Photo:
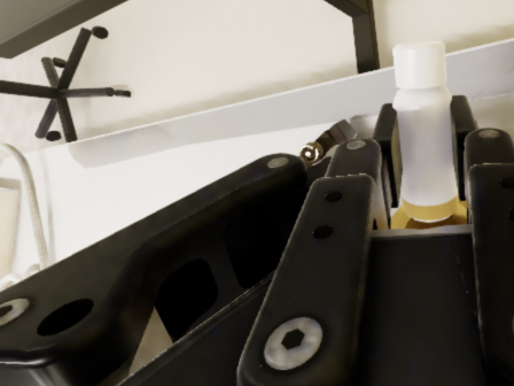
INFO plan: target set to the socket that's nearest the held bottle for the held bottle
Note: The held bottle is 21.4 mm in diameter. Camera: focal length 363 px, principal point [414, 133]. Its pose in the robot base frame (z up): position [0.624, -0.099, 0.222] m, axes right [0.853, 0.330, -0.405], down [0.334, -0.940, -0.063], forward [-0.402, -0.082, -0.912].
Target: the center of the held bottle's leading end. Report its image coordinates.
[430, 209]
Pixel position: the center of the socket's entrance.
[436, 223]
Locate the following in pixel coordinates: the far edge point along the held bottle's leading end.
[425, 197]
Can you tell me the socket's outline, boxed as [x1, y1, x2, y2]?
[404, 201, 468, 249]
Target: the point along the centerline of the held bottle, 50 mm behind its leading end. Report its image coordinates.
[421, 82]
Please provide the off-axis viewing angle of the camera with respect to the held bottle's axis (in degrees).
60.0°
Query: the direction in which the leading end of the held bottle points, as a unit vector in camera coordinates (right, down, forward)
[0.08, 0.95, 0.31]
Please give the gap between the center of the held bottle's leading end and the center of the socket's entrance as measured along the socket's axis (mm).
7 mm
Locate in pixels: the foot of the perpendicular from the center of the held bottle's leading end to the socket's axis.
[430, 209]
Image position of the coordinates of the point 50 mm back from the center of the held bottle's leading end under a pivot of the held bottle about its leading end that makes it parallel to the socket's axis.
[383, 94]
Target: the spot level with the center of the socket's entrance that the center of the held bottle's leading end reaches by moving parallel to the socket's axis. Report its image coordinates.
[436, 223]
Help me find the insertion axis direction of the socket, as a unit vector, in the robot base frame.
[0.41, -0.72, -0.55]
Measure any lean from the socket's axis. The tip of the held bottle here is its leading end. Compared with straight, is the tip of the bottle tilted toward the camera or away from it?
The tip is tilted 4.0° toward the camera.
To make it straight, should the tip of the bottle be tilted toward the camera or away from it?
The tip should be tilted 4.0° away from the camera.
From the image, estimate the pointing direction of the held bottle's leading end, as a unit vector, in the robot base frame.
[0.26, -0.89, -0.37]
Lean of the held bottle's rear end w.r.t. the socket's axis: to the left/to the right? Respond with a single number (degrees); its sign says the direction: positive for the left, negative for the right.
-16.0
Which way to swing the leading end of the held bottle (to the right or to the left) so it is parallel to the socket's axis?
Right
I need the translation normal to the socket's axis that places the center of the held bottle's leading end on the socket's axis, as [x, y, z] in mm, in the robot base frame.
[-0.1, -0.1, 0.1]
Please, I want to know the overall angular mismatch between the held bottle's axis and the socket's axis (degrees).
16.5°
